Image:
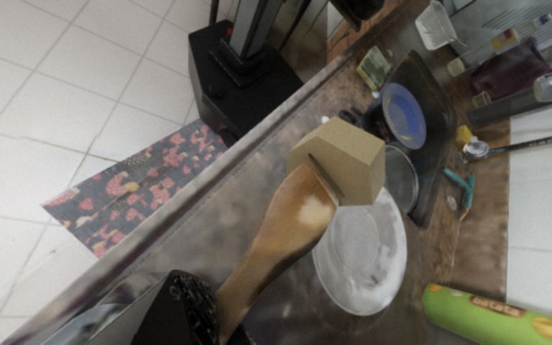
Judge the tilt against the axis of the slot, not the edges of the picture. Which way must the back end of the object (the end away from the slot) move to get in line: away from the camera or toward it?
Away from the camera

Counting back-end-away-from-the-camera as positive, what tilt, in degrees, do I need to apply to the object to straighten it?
16.2 degrees
